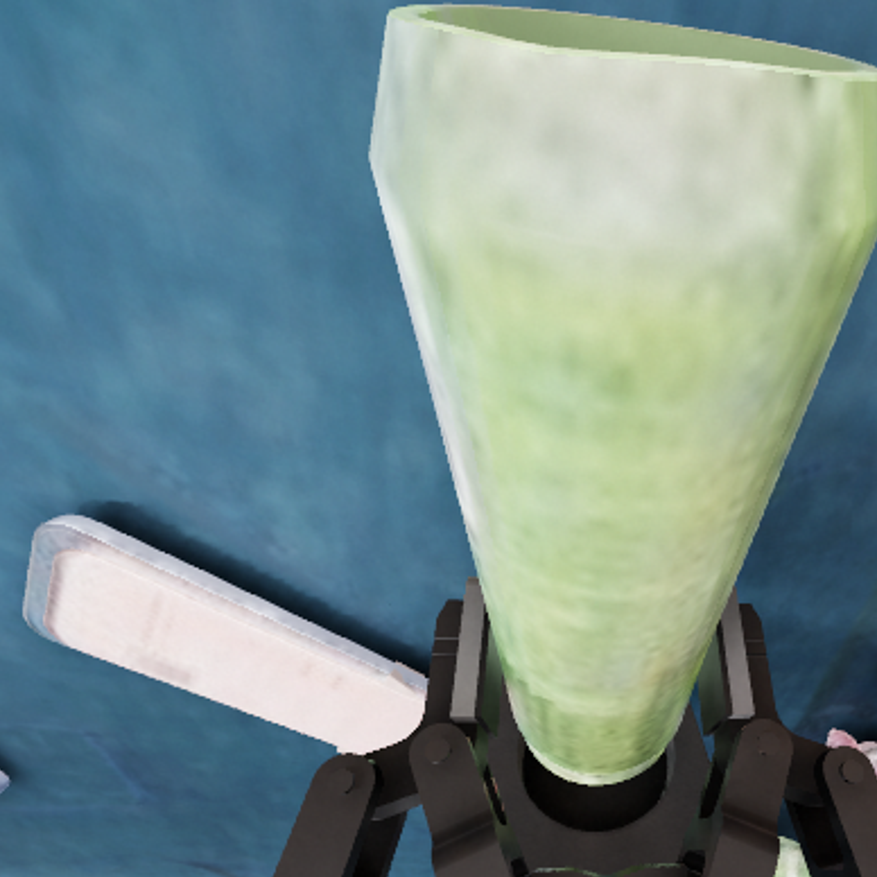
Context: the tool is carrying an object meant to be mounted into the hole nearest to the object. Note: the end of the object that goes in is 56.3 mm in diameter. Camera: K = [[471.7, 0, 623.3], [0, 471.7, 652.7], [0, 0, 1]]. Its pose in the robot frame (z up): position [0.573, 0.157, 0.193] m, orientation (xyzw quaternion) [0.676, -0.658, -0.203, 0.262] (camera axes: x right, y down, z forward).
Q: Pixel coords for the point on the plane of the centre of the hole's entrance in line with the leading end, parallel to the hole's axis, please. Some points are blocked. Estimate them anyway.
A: (596, 733)
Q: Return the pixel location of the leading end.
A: (597, 713)
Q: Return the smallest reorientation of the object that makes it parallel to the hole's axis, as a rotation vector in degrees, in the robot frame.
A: [0, -6, 1]
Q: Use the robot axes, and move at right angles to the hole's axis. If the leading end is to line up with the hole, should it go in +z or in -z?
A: +z
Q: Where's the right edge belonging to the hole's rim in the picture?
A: (675, 753)
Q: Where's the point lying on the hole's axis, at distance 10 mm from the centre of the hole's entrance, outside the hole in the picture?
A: (597, 740)
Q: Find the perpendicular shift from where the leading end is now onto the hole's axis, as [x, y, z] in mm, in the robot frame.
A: [-2.5, -0.1, 5.7]
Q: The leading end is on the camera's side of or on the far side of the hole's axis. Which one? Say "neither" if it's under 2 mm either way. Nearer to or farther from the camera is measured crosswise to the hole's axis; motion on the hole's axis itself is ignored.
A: Far side
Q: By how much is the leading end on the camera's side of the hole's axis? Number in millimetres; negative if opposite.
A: -6.1
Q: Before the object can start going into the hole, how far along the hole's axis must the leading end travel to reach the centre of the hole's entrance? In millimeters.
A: Can't tell exactly at this size: probably 17 to 37 mm. A closer look would settle it.
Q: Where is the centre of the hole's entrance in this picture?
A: (596, 748)
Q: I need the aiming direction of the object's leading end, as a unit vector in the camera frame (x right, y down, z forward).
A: [-0.08, 0.57, 0.82]
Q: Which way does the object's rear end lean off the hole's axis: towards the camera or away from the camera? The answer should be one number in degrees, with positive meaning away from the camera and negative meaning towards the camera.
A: +7
